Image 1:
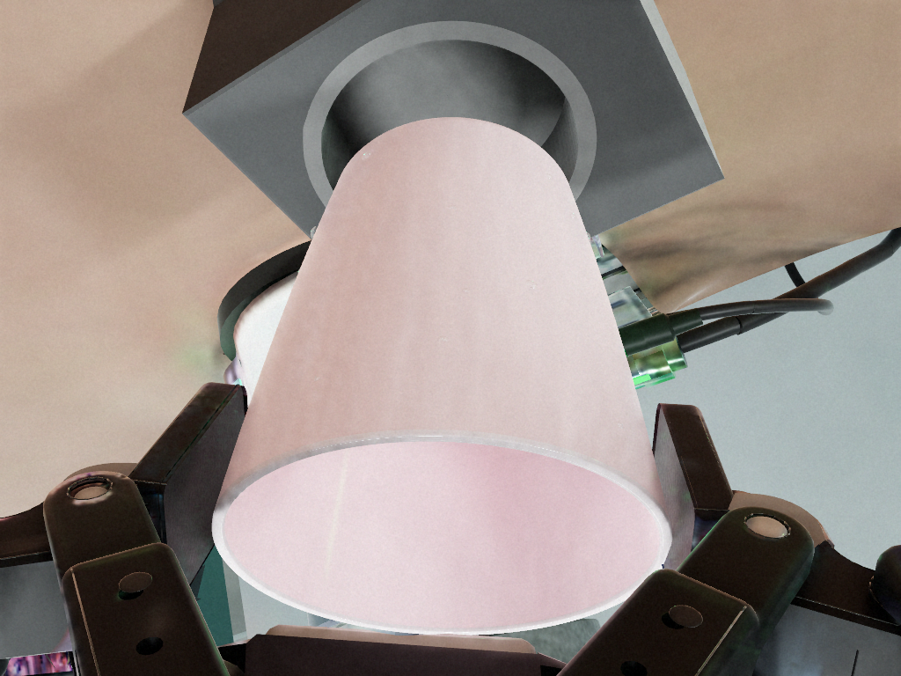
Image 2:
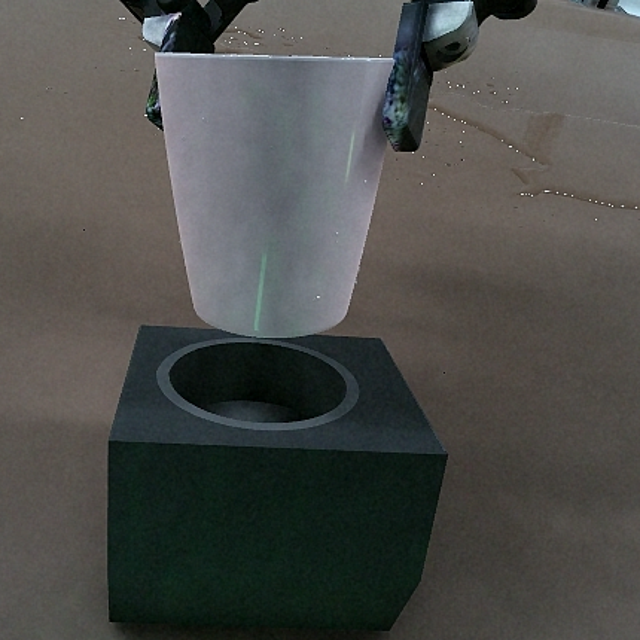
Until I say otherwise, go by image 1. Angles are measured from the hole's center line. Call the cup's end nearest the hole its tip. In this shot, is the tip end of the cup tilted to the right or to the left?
It's tilted to the right.

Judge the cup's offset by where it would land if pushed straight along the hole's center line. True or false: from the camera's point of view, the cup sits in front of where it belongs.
True

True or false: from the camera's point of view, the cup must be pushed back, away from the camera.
True

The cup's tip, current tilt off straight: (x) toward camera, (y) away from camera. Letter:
x

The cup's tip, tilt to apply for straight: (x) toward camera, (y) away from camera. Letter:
y
